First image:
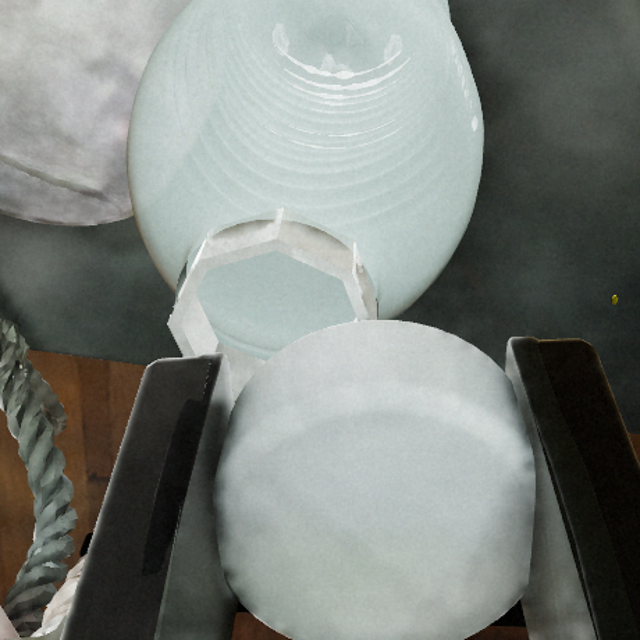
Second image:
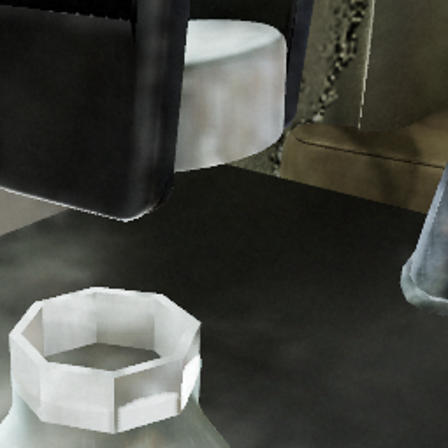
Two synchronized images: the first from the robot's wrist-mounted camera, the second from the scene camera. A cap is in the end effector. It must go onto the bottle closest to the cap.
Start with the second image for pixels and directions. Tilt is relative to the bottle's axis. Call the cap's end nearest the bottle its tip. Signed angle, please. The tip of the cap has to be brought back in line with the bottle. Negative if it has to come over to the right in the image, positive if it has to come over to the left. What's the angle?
3°
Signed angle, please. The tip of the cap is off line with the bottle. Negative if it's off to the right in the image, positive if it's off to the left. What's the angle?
-3°
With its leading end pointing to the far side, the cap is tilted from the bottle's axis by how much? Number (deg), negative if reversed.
-3
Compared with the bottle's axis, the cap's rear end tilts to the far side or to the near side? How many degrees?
3 degrees to the far side
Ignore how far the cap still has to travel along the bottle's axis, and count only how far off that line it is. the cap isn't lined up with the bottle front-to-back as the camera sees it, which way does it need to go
forward, toward the camera
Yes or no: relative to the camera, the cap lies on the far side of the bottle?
Yes
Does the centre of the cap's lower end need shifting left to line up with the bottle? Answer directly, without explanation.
yes
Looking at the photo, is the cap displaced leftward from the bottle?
No
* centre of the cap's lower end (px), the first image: (379, 452)
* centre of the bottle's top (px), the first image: (273, 331)
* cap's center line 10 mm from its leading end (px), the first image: (381, 524)
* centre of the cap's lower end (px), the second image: (158, 139)
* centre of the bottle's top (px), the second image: (104, 327)
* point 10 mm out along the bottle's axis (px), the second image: (104, 258)
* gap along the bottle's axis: 22 mm
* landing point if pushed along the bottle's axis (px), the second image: (153, 291)
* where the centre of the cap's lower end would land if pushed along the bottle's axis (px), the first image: (377, 329)
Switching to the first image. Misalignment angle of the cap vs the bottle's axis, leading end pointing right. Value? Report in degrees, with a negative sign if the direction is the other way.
0
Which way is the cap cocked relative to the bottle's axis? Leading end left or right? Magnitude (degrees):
0 degrees
